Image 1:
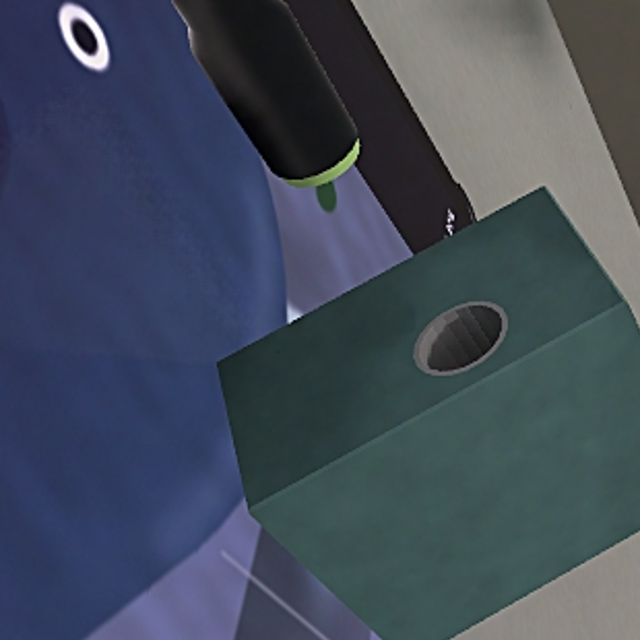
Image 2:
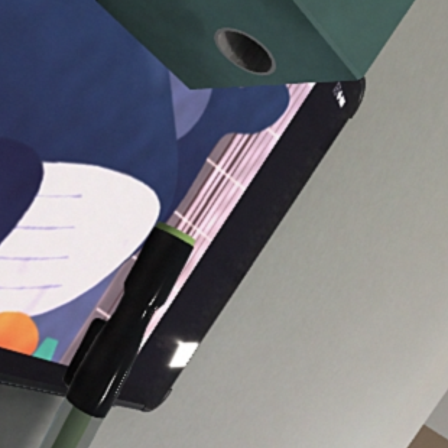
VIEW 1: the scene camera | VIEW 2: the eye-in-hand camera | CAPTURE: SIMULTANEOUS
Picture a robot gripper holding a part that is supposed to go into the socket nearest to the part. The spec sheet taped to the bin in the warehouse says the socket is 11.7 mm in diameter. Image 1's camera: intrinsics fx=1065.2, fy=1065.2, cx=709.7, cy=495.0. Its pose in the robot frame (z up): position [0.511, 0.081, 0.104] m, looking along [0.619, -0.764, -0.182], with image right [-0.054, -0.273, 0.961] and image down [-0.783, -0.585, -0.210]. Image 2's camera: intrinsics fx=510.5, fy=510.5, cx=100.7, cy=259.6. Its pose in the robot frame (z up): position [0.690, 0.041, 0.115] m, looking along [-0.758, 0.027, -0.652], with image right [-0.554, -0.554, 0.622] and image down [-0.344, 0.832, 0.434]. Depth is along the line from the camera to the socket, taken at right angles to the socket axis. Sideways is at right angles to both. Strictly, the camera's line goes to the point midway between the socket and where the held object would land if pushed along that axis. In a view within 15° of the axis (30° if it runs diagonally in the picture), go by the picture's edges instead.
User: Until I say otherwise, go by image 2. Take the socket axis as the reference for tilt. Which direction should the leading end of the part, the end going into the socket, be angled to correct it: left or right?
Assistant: right
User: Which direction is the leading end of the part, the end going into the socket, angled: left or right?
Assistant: left
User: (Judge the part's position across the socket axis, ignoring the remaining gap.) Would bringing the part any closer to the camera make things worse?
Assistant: No
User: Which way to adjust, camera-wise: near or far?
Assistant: Near.
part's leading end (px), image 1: (320, 158)
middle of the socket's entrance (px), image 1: (460, 337)
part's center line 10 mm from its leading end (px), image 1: (266, 71)
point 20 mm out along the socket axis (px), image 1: (382, 217)
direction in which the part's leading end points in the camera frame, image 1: [0.19, 0.54, 0.82]
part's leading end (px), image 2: (176, 231)
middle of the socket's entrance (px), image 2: (244, 52)
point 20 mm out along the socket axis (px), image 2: (185, 140)
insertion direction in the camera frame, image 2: [0.55, -0.83, -0.03]
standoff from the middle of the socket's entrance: 34.6 mm
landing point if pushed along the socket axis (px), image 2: (272, 87)
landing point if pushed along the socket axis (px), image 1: (473, 388)
